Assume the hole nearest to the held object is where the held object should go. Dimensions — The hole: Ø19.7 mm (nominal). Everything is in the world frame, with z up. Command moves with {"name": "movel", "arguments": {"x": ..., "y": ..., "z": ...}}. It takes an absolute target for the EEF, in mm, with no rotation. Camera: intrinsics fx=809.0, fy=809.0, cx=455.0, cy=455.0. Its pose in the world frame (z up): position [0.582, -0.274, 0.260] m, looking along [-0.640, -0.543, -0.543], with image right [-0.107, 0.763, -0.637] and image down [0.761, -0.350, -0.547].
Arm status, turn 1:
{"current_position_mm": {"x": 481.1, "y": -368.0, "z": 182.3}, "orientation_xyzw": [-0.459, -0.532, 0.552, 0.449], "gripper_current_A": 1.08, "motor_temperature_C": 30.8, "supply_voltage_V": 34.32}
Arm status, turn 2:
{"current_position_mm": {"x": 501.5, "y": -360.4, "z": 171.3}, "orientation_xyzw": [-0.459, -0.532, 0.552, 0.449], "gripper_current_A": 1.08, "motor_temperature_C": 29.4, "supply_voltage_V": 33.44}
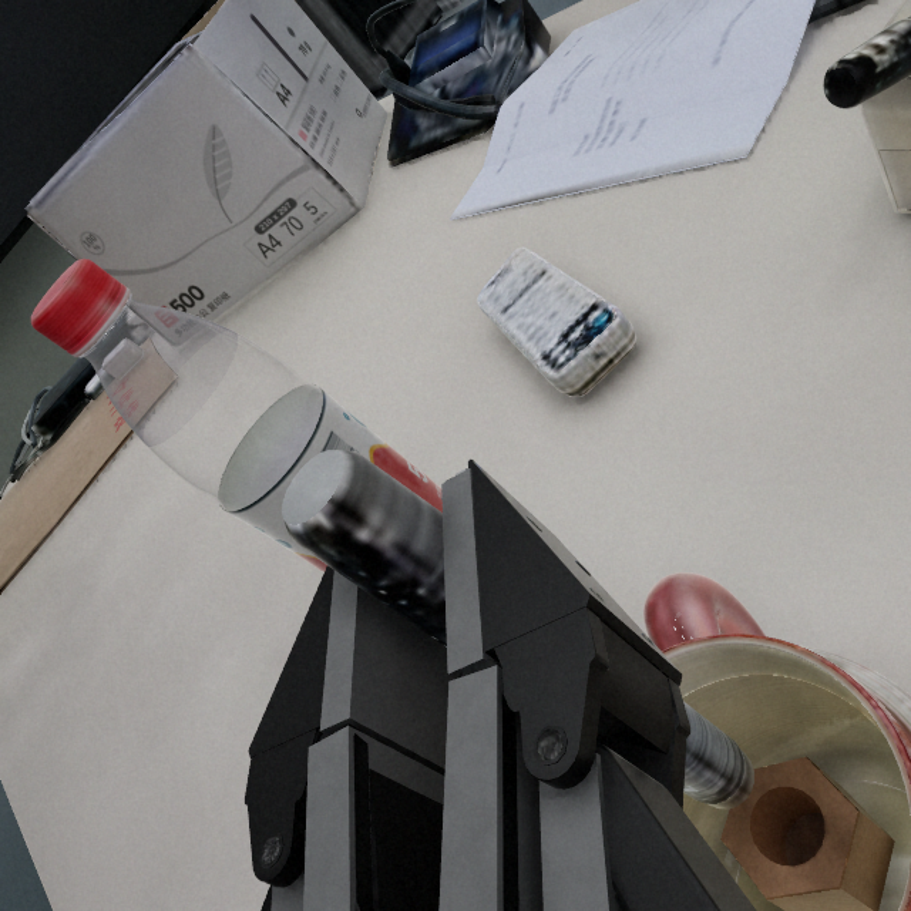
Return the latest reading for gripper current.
1.08 A
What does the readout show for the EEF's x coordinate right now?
501.5
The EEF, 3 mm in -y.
{"name": "movel", "arguments": {"x": 501.5, "y": -363.4, "z": 171.3}}
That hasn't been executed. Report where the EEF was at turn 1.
{"x": 481.1, "y": -368.0, "z": 182.3}
